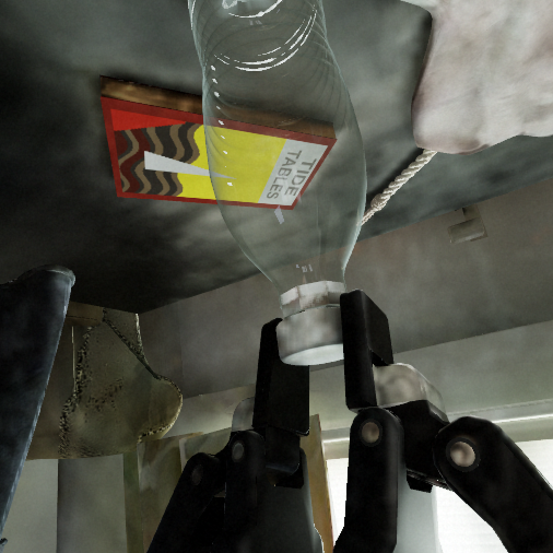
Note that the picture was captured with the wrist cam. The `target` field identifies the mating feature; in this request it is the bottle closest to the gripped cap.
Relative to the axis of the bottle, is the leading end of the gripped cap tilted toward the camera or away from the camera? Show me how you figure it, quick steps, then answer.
If it were straight, the gripped cap would be seen about 78° from end-on
It's seen about 72° from end-on
Its tail end leans 78 - 72 = 6° toward the camera, so its leading end points away from the camera
Answer: away
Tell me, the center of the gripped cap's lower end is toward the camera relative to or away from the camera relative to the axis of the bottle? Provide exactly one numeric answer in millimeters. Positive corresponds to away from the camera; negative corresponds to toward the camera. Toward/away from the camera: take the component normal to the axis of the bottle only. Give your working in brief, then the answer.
Leading end at [317, 322], bottle at [316, 314]
Gap along the axis ≈ 3.4 mm
Pushed straight on, it lands at [315, 313]
Its miss has a component of 1.3 px toward the camera
Scale that way ≈ 0.64 px/mm
Offset = 1.3 / 0.64 = 2.0 mm
Answer: -2.0
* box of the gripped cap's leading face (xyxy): [275, 306, 359, 336]
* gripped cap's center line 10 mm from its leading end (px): [322, 350]
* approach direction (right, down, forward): [-0.17, -0.95, 0.26]
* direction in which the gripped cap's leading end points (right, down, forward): [-0.15, -0.92, 0.36]
